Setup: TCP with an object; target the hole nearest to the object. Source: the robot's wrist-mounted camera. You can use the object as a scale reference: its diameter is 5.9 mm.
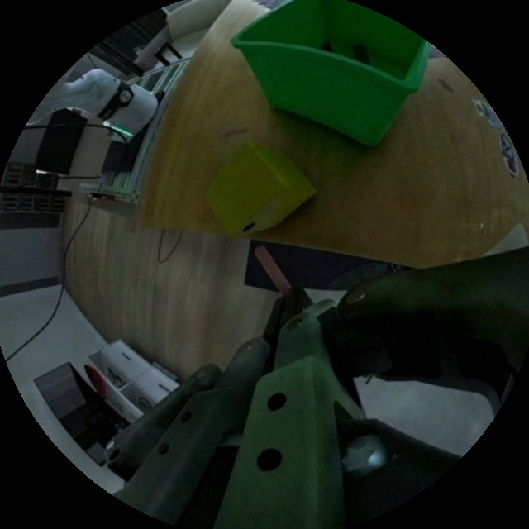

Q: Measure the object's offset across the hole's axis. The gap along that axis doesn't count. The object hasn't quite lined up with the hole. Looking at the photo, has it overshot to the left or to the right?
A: It has overshot to the left.
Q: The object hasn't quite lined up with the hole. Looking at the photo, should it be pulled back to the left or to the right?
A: It should be pulled back to the right.
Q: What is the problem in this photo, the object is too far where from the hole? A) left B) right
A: A
